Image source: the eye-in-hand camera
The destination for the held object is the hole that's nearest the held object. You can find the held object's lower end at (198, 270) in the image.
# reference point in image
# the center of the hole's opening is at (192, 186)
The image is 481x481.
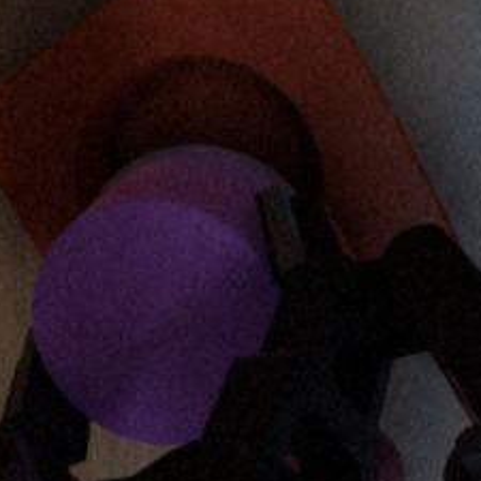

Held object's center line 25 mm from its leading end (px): (179, 294)
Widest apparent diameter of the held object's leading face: 248 px
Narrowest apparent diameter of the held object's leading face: 233 px
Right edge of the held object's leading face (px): (324, 280)
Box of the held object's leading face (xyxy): [81, 144, 324, 384]
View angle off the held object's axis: 19.2°
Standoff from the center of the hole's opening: 5.3 mm
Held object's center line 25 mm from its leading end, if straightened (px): (172, 301)
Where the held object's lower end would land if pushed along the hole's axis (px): (202, 264)
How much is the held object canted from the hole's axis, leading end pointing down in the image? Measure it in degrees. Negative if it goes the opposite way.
4.4
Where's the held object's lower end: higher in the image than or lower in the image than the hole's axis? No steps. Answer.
Lower
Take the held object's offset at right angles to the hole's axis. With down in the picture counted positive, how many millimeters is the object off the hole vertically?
24.6 mm
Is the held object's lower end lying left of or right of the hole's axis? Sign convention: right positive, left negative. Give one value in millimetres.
3.4
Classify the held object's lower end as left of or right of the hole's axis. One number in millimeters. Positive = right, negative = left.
3.4
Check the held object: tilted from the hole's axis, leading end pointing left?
Yes
